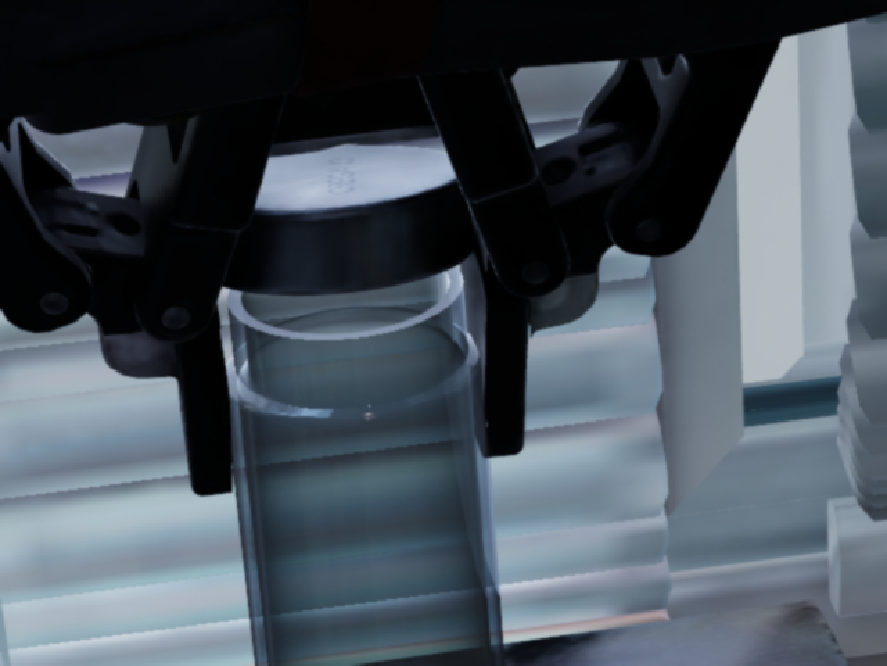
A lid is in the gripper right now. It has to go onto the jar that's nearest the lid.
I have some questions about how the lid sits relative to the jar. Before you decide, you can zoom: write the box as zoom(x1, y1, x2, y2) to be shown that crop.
zoom(130, 60, 520, 450)
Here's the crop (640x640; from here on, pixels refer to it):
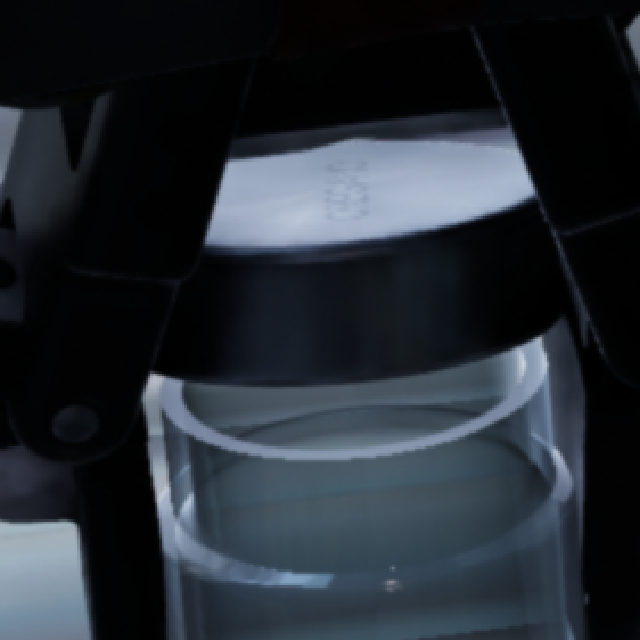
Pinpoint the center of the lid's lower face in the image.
(342, 325)
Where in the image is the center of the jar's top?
(353, 375)
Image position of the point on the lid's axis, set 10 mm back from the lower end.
(333, 227)
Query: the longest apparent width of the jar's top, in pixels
387
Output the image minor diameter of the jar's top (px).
158
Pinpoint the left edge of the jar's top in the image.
(157, 393)
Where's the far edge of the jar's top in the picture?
(346, 298)
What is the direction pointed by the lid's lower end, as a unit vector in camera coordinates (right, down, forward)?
[0.08, 0.96, 0.28]
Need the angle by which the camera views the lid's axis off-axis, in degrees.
75
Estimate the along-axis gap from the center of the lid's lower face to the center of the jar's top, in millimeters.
4
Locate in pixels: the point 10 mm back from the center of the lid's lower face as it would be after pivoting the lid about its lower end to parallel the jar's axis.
(333, 232)
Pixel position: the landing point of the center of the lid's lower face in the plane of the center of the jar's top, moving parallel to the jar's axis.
(345, 362)
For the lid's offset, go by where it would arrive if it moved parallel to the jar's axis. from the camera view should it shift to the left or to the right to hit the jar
to the right
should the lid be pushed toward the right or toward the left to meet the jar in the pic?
toward the right
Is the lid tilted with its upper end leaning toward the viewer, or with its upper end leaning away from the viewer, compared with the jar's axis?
away
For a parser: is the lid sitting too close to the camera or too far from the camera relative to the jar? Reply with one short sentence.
It is too far from the camera.
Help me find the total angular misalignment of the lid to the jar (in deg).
9
